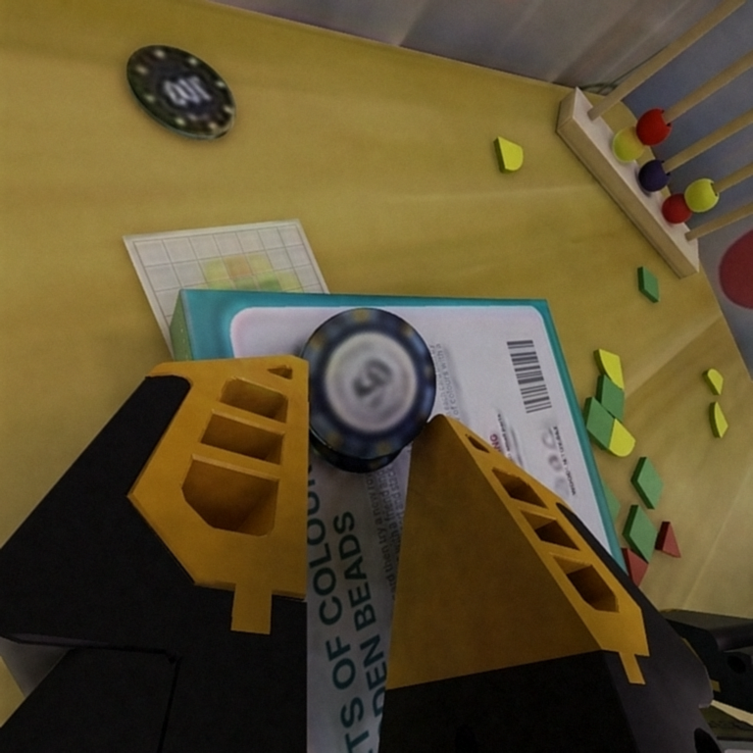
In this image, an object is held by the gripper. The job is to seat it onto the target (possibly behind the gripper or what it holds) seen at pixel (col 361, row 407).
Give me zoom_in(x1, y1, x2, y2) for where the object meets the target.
zoom_in(210, 230, 540, 560)
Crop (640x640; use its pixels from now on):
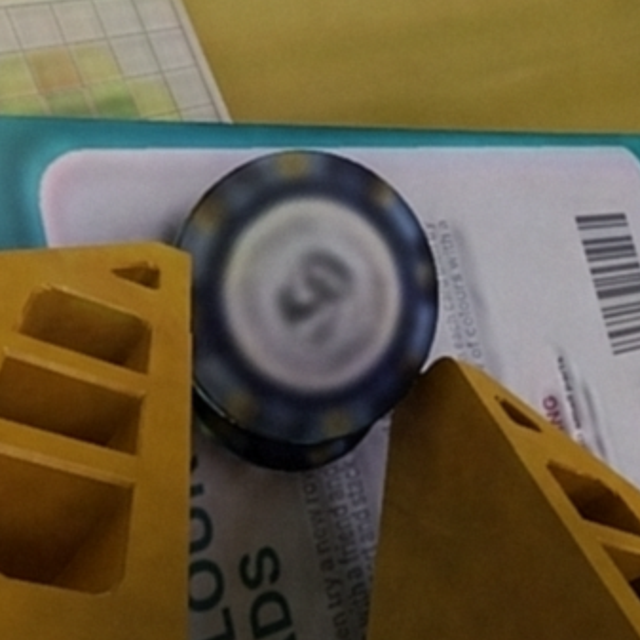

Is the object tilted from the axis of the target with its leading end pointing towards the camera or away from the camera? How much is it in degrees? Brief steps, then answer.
Leading end at (306, 296)
10 mm back along its center line: (335, 293)
If it were straight, that would be at (345, 278)
The difference has a component of 12.9 px towards the camera
At about 6.29 px/mm, that's 12.9 / 6.29 = 2.1 mm
Its tail end leans asin(2.1 / 10) = 12° that way, so its leading end points away from the camera
=> 12 degrees away

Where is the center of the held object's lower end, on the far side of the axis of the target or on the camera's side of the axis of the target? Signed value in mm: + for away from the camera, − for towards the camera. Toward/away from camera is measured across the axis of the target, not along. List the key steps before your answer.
Leading end at (306, 296), target at (294, 344)
Gap along the axis ≈ 17.1 mm
Pushed straight on, it lands at (251, 319)
Its miss has a component of 30.7 px towards the camera
Scale that way ≈ 5.41 px/mm
Offset = 30.7 / 5.41 = 5.7 mm
=> -5.7

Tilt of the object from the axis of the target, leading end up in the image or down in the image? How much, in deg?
7 degrees up
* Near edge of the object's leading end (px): (170, 342)
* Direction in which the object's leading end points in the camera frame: [-0.39, 0.05, 0.92]
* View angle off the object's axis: 22 degrees
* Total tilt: 14 degrees
